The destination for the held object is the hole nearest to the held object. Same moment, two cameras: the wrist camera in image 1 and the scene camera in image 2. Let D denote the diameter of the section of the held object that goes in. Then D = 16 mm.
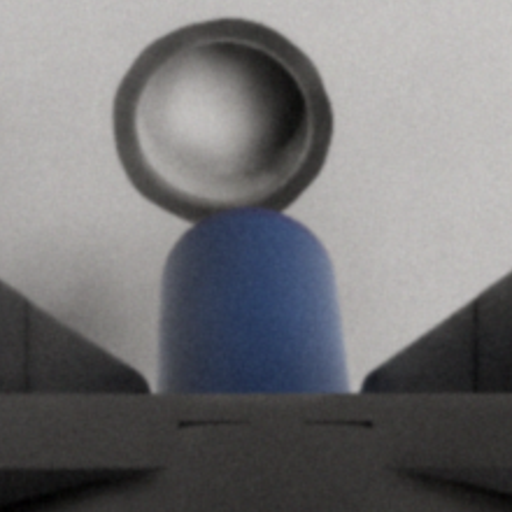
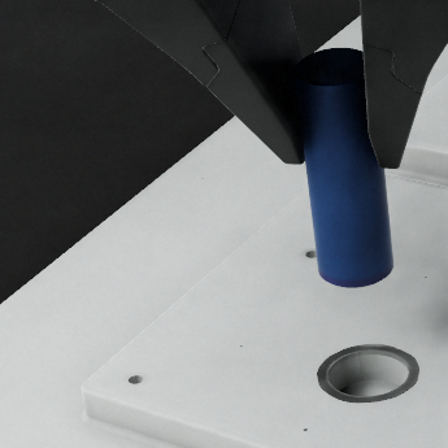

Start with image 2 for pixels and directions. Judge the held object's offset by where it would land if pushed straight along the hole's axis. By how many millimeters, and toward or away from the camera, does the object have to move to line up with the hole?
8 mm toward the camera.
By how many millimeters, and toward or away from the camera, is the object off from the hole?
8 mm away from the camera.
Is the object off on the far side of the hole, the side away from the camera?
Yes
